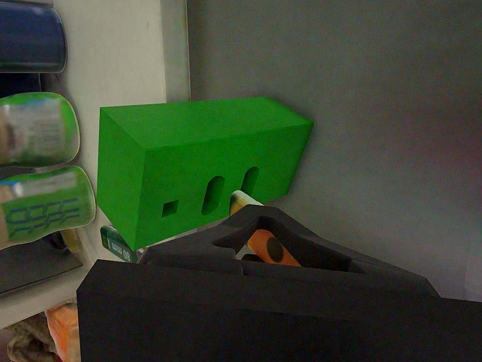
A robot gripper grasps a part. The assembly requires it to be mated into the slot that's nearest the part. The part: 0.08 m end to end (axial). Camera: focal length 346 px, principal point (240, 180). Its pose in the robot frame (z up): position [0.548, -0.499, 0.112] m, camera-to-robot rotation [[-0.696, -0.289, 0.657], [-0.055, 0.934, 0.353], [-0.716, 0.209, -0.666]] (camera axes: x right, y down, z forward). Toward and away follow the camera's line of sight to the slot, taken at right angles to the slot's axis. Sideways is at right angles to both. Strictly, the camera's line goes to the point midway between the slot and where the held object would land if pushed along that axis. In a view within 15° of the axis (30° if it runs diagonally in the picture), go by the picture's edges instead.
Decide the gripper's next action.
Tilt the part's tail end 3° down in the image and 16° away from the camera, pivoting on its leading end. Shift the part 2.2 mm down in the image and 0.9 mm toward the camera. Then push it straight in.
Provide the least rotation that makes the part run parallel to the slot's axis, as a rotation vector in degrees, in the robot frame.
[-3, -10, -13]
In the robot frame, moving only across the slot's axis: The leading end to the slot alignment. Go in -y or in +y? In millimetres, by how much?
0.9 mm +y
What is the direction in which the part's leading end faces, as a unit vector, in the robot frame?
[0.98, -0.04, -0.17]
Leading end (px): (235, 209)
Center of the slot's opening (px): (213, 195)
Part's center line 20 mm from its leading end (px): (259, 228)
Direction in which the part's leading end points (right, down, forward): [-0.56, -0.36, 0.75]
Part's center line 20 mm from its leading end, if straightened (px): (263, 234)
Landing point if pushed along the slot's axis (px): (216, 193)
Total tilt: 16°
